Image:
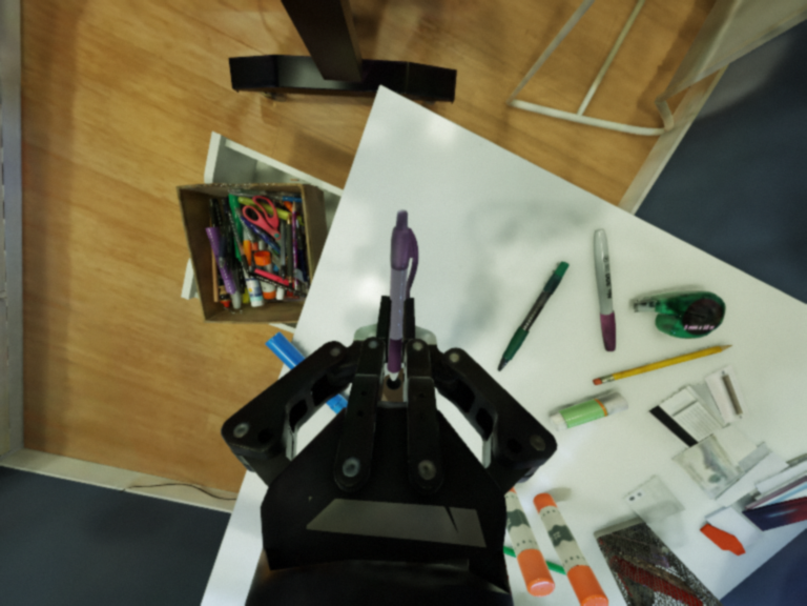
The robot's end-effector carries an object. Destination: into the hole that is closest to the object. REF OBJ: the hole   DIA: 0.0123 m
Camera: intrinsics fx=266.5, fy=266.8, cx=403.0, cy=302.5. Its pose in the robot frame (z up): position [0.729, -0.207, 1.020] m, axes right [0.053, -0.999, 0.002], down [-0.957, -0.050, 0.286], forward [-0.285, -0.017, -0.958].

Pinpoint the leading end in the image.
(393, 378)
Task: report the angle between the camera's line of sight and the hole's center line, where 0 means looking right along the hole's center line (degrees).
32°
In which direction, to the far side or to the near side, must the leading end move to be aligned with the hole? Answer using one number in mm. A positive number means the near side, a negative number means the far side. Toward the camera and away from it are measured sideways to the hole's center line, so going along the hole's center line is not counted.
-5.2
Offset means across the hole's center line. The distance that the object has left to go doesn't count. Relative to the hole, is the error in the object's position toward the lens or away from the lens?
Toward the lens
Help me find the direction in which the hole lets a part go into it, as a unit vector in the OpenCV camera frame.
[-0.05, 0.75, 0.66]
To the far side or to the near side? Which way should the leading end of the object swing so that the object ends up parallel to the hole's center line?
Far side
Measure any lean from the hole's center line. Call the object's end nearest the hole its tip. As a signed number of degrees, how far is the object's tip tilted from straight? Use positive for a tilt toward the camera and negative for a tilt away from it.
+2°
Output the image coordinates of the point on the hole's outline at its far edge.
(394, 376)
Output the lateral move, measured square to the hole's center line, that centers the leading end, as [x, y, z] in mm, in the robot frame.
[2.2, -0.4, -4.7]
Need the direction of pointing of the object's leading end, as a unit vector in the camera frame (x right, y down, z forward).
[-0.06, 0.77, 0.64]
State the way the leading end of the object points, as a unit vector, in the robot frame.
[-0.92, 0.01, -0.39]
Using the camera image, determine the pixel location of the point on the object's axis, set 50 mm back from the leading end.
(395, 337)
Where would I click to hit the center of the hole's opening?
(393, 383)
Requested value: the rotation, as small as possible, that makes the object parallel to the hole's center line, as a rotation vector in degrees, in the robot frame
[0, -2, 0]
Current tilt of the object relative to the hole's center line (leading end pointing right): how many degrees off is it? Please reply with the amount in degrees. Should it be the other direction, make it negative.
0
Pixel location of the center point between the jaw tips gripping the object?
(397, 308)
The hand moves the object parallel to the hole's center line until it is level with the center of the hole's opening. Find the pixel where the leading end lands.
(393, 388)
